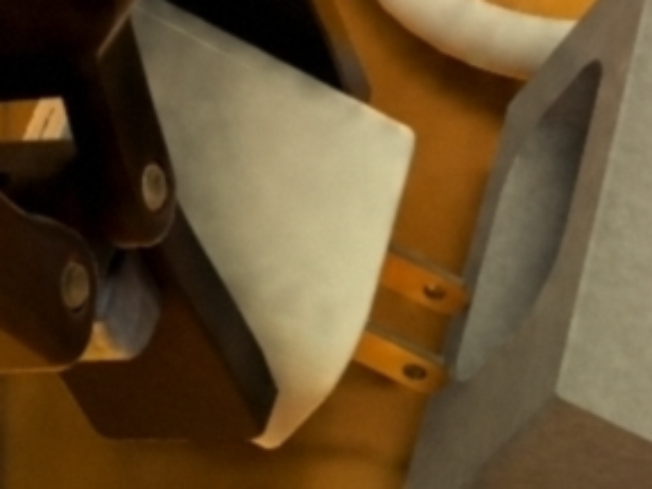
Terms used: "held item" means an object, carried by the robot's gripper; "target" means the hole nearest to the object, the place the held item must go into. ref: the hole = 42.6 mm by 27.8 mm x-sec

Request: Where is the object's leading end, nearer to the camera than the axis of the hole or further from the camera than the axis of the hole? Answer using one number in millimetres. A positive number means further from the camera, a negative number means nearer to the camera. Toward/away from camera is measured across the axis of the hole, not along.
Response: 5.3
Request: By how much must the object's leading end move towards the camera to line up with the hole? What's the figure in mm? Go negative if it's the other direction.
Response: 5.3
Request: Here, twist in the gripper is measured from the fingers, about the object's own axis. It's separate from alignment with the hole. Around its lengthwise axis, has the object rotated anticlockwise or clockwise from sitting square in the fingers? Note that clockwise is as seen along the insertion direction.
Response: anticlockwise
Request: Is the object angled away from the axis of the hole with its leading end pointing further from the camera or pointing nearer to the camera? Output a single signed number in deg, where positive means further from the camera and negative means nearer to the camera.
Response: 3
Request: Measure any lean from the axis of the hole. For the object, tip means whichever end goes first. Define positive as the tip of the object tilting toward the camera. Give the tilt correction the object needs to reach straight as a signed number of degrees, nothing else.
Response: 3
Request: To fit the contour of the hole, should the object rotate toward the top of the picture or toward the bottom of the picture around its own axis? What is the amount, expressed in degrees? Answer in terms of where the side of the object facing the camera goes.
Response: 1° down
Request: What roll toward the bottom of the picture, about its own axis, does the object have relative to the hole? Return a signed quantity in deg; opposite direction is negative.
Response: -1
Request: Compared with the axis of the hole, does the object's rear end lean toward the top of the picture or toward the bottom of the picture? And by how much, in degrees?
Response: 1° up
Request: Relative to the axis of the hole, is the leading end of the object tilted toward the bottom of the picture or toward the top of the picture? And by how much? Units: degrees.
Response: 1° down
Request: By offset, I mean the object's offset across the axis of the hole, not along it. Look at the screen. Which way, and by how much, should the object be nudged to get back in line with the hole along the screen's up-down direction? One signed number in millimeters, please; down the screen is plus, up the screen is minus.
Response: -17.9 mm
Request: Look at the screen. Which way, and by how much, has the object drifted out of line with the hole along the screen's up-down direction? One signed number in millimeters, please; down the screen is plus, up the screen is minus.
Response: +17.9 mm
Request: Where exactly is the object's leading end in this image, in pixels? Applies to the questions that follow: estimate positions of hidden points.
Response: [455, 342]
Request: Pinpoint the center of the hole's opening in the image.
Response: [529, 216]
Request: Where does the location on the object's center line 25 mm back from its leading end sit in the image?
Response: [280, 254]
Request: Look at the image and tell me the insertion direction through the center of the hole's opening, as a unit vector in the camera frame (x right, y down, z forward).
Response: [0.87, 0.45, 0.21]
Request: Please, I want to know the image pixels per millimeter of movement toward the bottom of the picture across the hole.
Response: 8.1
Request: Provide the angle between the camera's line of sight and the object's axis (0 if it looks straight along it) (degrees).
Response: 74
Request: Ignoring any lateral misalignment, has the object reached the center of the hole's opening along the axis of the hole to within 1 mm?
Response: yes
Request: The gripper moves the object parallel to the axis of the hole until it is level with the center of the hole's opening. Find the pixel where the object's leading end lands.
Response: [457, 342]
